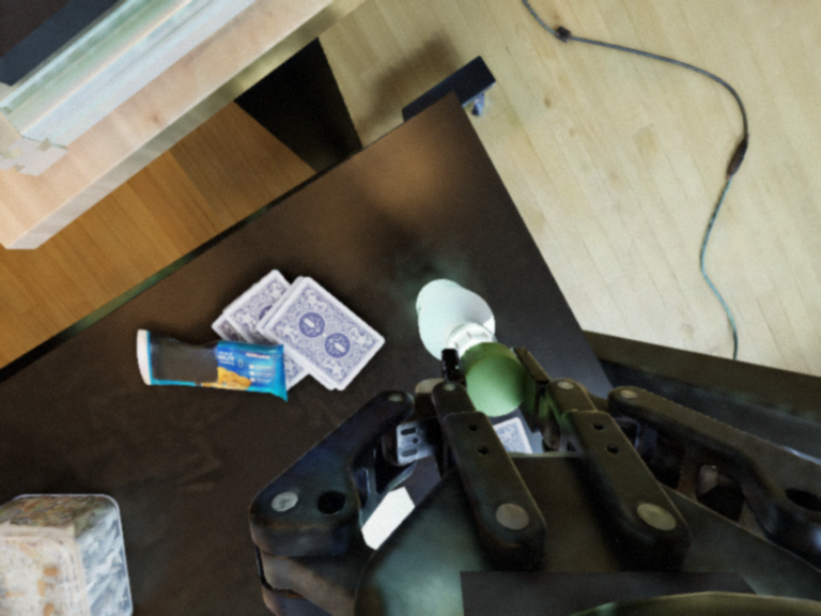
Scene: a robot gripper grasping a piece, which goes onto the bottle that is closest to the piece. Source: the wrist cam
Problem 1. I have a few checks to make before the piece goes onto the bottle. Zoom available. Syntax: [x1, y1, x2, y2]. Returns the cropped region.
[430, 310, 540, 420]
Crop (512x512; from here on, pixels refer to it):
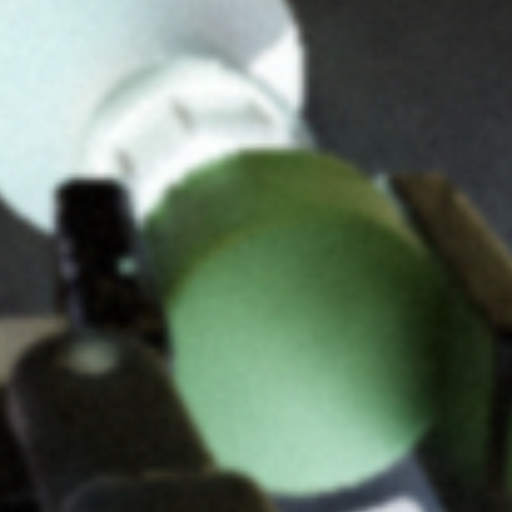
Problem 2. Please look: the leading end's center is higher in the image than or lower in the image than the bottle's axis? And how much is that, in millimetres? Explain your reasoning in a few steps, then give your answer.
Leading end at (267,280), bottle at (228,226)
Gap along the axis ≈ 5.5 mm
Pushed straight on, it lands at (254,261)
Its miss has a component of 35.5 px down in the image
Scale that way ≈ 9.75 px/mm
Offset = 35.5 / 9.75 = 3.6 mm
Answer: lower, 3.6 mm
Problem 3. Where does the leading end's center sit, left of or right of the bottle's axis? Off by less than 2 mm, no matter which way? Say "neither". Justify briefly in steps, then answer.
Leading end at (267,280), bottle at (228,226)
Gap along the axis ≈ 5.5 mm
Pushed straight on, it lands at (254,261)
Its miss has a component of 27.4 px right
Scale that way ≈ 10.11 px/mm
Offset = 27.4 / 10.11 = 2.7 mm
Answer: right
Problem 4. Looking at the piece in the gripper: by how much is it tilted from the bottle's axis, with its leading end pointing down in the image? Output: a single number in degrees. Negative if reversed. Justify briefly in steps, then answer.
Leading end at (267,280)
10 mm back along its center line: (288,327)
If it were straight, that would be at (293,319)
The difference has a component of 8.5 px down in the image
At about 10.66 px/mm, that's 8.5 / 10.66 = 0.8 mm
Its back end leans asin(0.8 / 10) = 5° that way, so its leading end points up in the image
Answer: -5
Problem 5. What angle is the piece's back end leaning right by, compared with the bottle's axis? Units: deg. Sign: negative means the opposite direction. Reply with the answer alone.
-2
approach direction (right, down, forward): [-0.02, -0.17, 0.99]
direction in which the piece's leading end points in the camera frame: [0.02, -0.25, 0.97]
